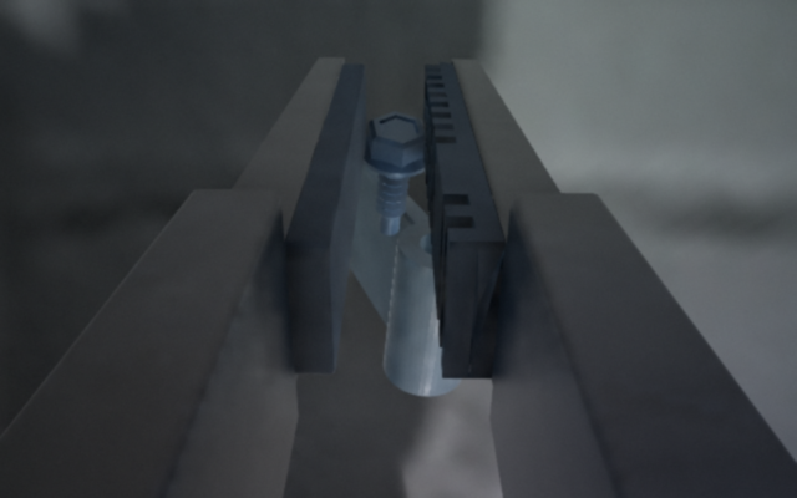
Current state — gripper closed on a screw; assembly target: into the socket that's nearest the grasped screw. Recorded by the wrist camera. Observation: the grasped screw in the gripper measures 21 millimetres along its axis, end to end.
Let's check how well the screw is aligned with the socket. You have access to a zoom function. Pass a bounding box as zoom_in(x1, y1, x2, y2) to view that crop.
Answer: zoom_in(270, 40, 530, 300)
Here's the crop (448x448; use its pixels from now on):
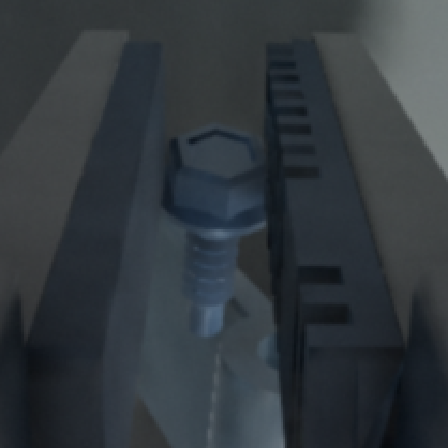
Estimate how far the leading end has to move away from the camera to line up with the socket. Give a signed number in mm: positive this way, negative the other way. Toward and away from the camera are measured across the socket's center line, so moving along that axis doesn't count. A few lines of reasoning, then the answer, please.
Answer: Leading end at (202, 335), socket at (297, 352)
Gap along the axis ≈ 2.4 mm
Pushed straight in, it lands at (200, 357)
Its miss has a component of 16.8 px towards the camera
Scale that way ≈ 5.76 px/mm
Offset = 16.8 / 5.76 = 2.9 mm
Answer: 2.9
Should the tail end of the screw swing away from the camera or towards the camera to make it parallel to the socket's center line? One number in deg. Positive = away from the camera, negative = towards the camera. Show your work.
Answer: If it were straight, the screw would be seen about 57° from end-on
It's seen about 47° from end-on
Its tail end leans 57 - 47 = 10° towards the camera, so its leading end points away from the camera
Answer: 10
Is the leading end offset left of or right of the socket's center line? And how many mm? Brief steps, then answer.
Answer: Leading end at (202, 335), socket at (297, 352)
Gap along the axis ≈ 2.4 mm
Pushed straight in, it lands at (200, 357)
Its miss has a component of 94.9 px left
Scale that way ≈ 10.47 px/mm
Offset = 94.9 / 10.47 = 9.1 mm
Answer: Left, 9.1 mm
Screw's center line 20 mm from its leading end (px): (220, 158)
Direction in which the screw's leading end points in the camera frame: [-0.08, 0.71, 0.70]
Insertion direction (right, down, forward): [-0.10, 0.83, 0.56]
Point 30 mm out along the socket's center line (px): (345, 50)
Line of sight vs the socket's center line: 57°
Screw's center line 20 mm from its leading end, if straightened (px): (223, 136)
